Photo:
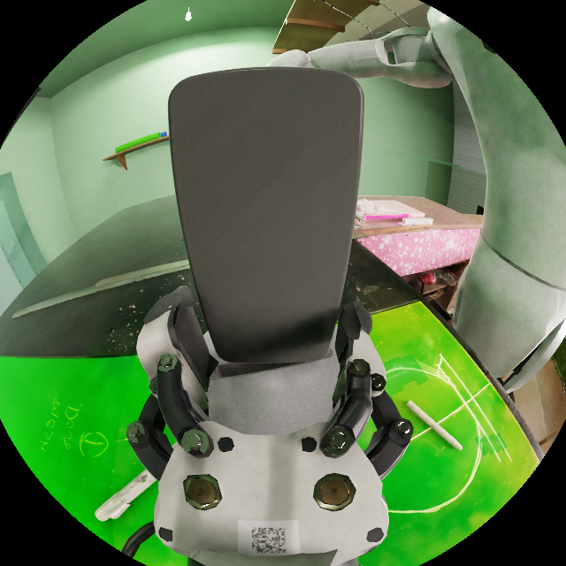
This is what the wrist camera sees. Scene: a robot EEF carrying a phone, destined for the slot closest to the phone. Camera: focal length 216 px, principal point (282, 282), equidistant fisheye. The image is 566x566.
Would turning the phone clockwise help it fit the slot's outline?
No.
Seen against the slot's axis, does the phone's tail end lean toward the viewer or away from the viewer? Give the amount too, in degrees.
1 degree toward
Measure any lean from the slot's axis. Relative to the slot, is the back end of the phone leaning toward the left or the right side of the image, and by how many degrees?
Toward the right side, 3 degrees
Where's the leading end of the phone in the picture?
(273, 358)
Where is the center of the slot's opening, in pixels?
(267, 363)
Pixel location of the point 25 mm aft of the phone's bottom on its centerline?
(271, 335)
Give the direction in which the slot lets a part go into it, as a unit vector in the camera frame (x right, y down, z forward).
[0.06, 0.82, 0.56]
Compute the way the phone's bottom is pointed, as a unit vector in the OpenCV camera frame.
[0.00, 0.82, 0.57]
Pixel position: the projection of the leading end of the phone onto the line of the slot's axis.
(266, 358)
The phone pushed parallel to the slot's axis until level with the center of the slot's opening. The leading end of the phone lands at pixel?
(274, 362)
